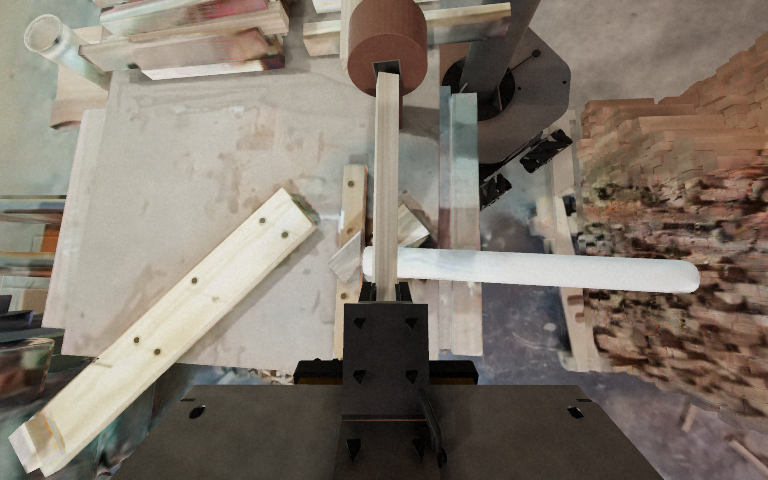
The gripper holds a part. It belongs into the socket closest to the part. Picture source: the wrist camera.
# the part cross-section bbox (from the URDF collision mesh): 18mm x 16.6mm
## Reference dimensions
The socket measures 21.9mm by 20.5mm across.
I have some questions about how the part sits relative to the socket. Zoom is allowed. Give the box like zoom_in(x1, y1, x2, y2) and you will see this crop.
zoom_in(320, 20, 440, 140)
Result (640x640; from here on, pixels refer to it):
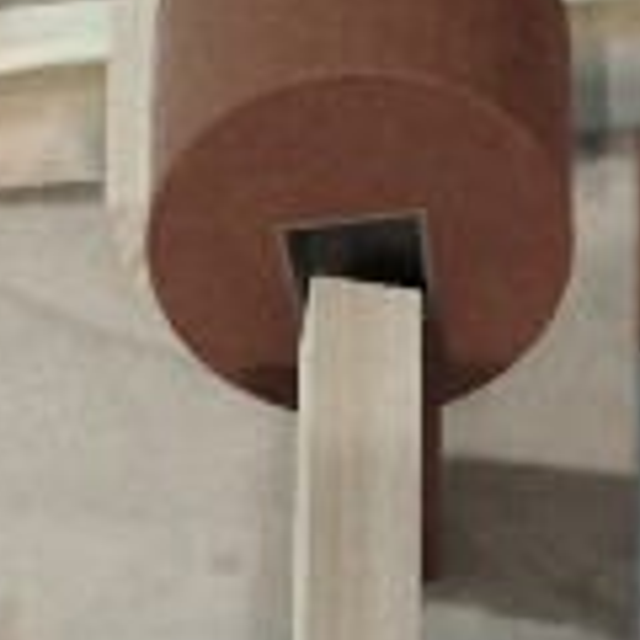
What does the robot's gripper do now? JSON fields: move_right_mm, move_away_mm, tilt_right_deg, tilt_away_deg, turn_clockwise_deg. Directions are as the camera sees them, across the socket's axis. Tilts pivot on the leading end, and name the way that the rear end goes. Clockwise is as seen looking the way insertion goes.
{"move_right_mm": -0.1, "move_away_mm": -0.3, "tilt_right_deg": 0, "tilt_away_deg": 0, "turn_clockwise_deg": -18}
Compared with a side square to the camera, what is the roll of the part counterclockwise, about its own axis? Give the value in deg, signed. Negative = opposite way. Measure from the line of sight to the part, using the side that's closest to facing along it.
-10
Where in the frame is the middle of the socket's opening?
x=358, y=274
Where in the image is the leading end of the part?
x=359, y=320
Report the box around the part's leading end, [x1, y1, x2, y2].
[299, 273, 422, 364]
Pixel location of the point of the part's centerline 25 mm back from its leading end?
x=357, y=459
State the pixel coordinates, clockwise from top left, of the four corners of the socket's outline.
x=283, y=231, x=418, y=215, x=428, y=315, x=305, y=328
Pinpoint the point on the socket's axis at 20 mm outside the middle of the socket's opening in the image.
x=358, y=383
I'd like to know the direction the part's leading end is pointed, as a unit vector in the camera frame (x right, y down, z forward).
[0.02, -0.99, 0.12]
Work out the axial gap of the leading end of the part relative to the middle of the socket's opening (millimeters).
8.3
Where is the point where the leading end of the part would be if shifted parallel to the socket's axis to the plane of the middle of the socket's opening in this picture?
x=359, y=276
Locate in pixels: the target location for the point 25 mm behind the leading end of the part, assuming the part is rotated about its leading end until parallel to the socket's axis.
x=358, y=458
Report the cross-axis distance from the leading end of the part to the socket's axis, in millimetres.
0.3
